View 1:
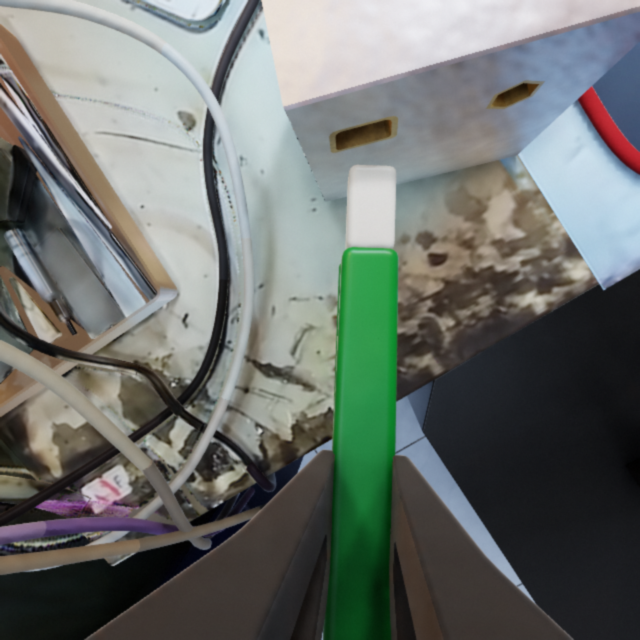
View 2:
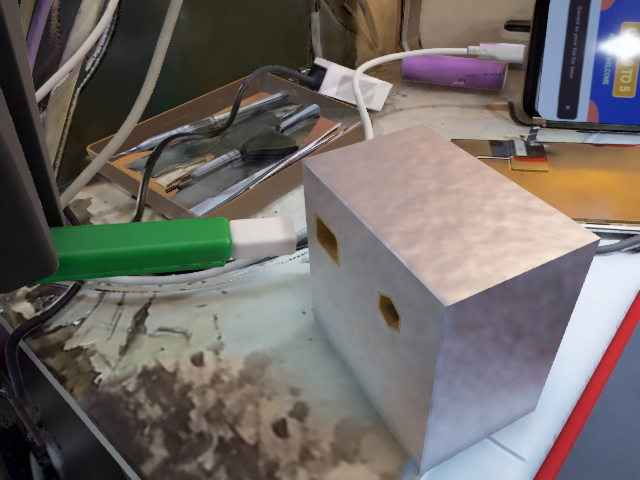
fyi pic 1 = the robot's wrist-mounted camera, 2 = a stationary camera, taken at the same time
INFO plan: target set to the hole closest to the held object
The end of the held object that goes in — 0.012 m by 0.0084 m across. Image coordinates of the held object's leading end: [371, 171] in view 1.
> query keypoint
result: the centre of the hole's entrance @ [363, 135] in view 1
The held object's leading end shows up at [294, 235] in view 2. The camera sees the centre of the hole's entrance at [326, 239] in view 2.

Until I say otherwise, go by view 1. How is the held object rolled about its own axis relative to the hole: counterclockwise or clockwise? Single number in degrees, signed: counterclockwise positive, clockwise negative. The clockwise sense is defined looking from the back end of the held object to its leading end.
-7
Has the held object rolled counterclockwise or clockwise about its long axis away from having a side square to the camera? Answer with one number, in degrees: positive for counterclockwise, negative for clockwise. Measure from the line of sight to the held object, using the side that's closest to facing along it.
-7
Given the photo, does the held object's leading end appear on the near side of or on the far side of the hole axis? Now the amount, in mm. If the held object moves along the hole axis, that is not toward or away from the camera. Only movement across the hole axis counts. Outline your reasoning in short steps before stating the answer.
View 1: leading end at [371, 171], hole at [363, 135]
View 2: leading end at [294, 235], hole at [326, 239]
Let g be the gap along the axis, d the offset away from view 1's camera, and s the offset to the right in view 1
s ≈ 0.3 mm
In view 1 it looks 7.0 mm out along the axis: 0.93 g + 0.38 d = 7.0
In view 2 it looks -4.0 mm across the axis (down is positive): 0.79 d + 0.61 s = -4.0
Solving: g = 9.7 mm, d = -5.3 mm
Answer: 5.3 mm to the near side
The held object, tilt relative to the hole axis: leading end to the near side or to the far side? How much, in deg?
9° to the far side
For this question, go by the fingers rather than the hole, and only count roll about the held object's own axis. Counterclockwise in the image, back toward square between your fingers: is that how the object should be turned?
Yes
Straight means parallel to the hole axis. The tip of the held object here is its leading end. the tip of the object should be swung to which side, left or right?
left
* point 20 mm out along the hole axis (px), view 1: [380, 224]
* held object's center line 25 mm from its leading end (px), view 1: [367, 289]
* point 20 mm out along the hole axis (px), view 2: [261, 262]
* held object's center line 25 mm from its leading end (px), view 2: [199, 242]
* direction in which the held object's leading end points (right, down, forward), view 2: [0.97, -0.08, 0.25]
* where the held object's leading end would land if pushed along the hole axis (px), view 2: [325, 224]
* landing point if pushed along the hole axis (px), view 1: [362, 124]
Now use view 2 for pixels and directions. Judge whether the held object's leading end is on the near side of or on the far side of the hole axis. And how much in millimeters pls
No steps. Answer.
3.4 mm to the near side
